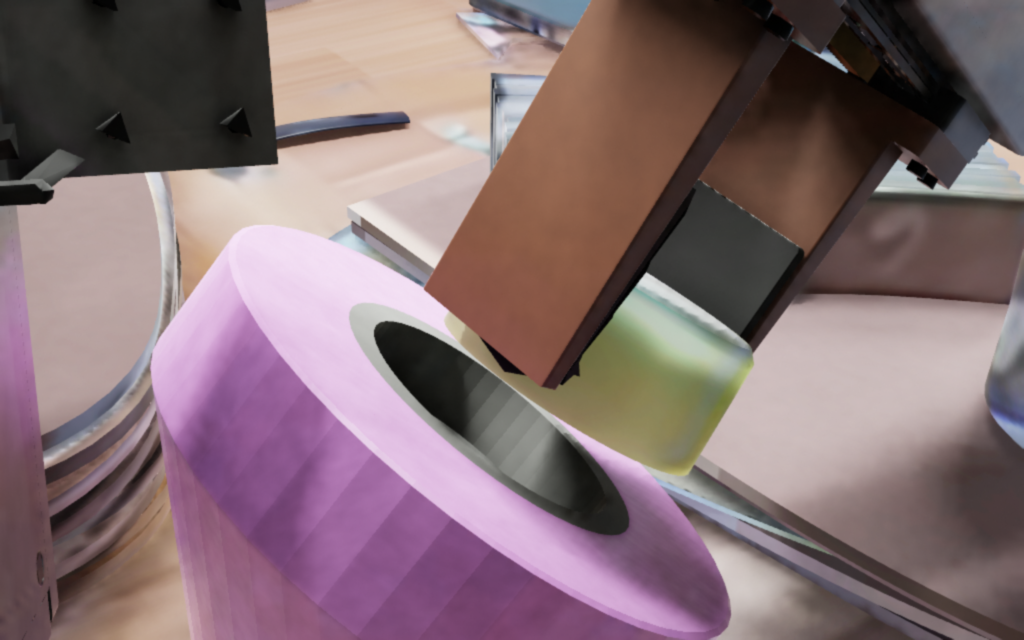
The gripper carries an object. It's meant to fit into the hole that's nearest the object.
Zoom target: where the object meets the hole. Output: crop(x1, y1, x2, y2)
crop(230, 170, 700, 640)
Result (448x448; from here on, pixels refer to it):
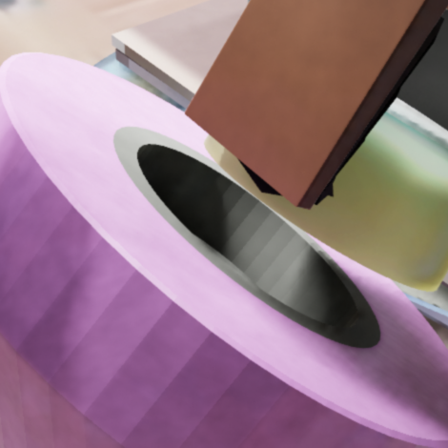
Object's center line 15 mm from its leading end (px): (366, 140)
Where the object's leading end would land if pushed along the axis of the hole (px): (279, 264)
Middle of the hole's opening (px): (249, 232)
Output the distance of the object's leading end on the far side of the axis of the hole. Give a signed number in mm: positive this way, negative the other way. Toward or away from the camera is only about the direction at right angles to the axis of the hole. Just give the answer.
-4.1
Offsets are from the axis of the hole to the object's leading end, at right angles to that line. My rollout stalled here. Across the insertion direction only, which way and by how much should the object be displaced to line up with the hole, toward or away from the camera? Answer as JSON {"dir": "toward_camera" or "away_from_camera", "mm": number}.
{"dir": "away_from_camera", "mm": 4.1}
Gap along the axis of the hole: 12.3 mm
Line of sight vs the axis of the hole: 75°
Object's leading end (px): (321, 212)
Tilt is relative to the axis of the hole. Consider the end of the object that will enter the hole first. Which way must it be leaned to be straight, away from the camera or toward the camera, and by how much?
Away from the camera, 2°
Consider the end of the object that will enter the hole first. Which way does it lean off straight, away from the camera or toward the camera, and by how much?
Toward the camera, 2°
